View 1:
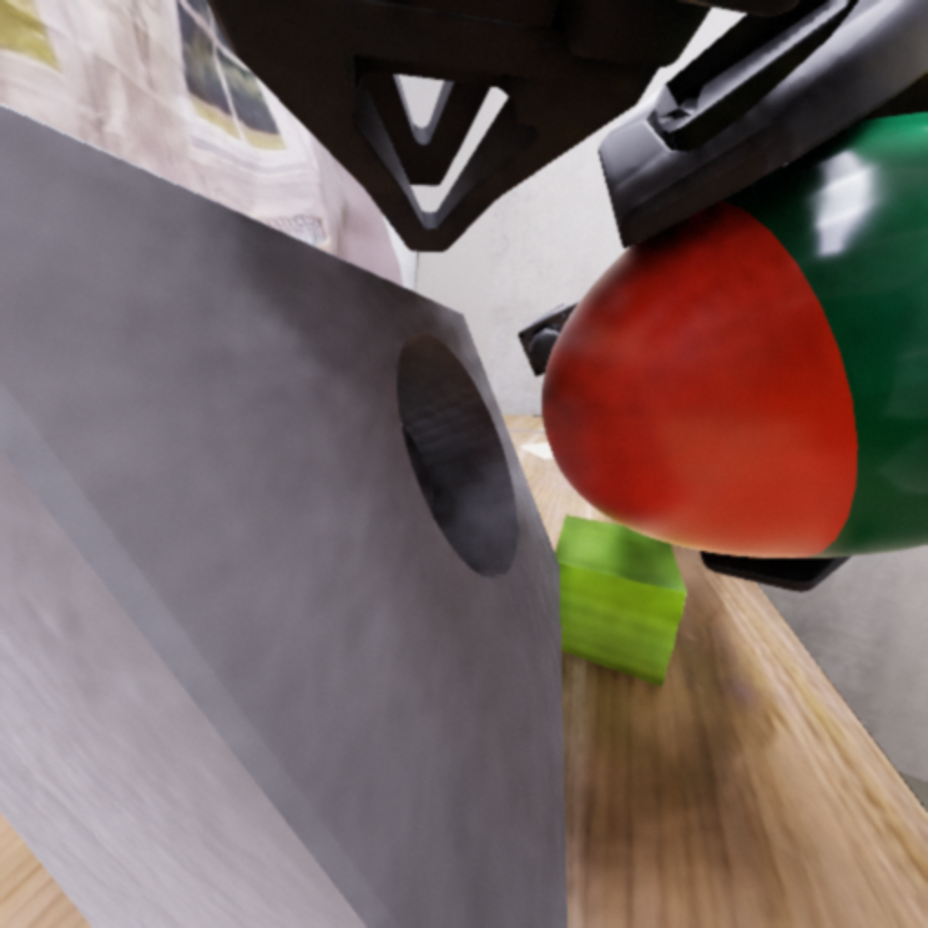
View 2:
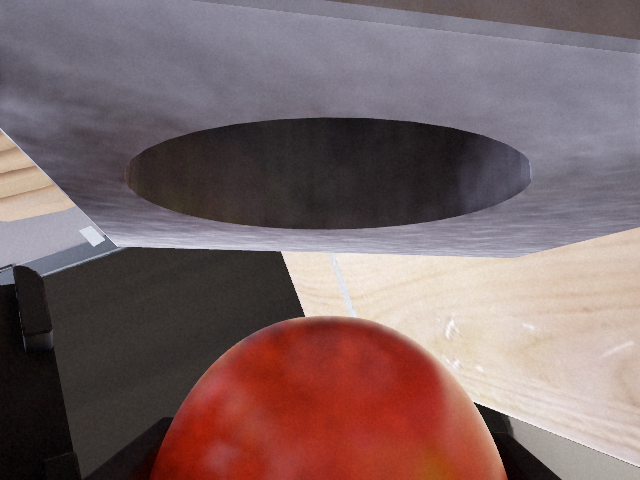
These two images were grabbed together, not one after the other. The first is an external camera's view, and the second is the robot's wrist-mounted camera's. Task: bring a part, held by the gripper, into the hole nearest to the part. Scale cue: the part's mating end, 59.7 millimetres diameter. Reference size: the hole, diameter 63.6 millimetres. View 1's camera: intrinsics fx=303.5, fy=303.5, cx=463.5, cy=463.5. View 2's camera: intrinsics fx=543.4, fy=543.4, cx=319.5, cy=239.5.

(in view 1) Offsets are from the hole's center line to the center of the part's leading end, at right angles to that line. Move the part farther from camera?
Yes

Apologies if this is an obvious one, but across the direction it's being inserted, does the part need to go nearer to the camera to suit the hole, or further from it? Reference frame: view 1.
further

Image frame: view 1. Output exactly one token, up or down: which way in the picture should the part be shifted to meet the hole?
up
